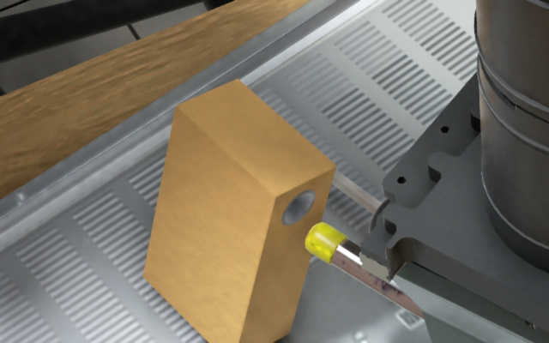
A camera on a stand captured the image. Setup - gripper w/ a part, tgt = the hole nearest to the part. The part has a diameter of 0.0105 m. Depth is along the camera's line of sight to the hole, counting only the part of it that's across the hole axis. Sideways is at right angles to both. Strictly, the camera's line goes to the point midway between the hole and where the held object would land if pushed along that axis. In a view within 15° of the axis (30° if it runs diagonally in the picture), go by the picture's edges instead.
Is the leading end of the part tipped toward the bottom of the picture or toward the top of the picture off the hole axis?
Down
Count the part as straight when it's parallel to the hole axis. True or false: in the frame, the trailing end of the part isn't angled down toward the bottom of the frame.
True
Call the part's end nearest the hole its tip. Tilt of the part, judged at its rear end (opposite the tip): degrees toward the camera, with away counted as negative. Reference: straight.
-6.5°
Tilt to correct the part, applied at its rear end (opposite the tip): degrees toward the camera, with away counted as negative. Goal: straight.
6.5°
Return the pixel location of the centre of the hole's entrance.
[298, 207]
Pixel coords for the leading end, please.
[312, 234]
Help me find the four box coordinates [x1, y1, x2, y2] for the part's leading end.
[302, 220, 321, 247]
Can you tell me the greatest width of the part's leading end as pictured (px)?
31 px
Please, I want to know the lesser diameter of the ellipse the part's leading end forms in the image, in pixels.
10 px
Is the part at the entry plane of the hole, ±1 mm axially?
No
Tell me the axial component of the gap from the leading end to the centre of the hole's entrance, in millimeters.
9.1 mm
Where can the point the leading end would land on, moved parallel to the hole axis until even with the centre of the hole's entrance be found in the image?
[292, 216]
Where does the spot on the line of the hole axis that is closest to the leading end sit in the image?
[318, 225]
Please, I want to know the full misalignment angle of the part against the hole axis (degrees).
11.9°
